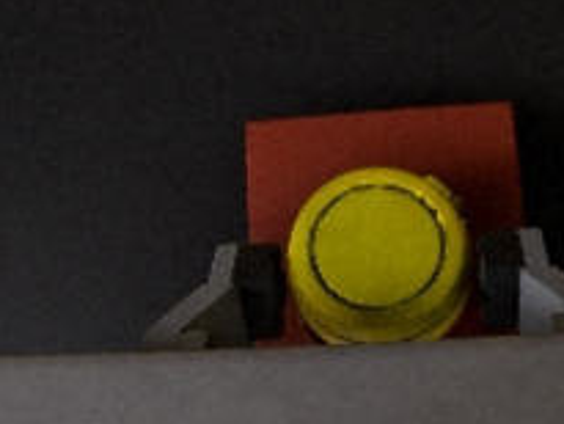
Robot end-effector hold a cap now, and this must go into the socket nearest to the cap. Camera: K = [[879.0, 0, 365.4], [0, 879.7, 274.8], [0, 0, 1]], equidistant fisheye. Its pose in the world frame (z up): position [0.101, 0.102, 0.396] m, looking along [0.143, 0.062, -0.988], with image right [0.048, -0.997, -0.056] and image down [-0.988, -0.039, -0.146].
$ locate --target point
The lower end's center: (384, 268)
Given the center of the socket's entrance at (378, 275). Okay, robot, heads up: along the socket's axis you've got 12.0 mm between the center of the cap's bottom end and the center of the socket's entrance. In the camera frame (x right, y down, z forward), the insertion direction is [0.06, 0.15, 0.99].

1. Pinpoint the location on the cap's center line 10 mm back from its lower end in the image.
(382, 254)
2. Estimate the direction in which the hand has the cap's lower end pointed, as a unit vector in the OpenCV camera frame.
[0.07, 0.34, 0.94]
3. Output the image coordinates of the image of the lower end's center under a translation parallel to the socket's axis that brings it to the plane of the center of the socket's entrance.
(386, 275)
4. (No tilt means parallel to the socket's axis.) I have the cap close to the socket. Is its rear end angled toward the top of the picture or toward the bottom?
Top
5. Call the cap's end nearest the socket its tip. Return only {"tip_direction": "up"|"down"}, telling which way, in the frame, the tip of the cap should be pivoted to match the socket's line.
{"tip_direction": "up"}
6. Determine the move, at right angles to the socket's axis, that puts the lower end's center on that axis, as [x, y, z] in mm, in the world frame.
[0.0, 2.1, 0.0]
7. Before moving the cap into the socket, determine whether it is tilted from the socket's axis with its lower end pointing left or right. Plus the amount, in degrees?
1° right
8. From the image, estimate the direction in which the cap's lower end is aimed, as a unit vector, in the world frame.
[-0.20, -0.02, -0.98]
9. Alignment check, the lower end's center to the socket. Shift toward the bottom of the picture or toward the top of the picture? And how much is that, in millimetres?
0.1 mm up
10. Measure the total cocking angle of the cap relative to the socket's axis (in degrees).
11
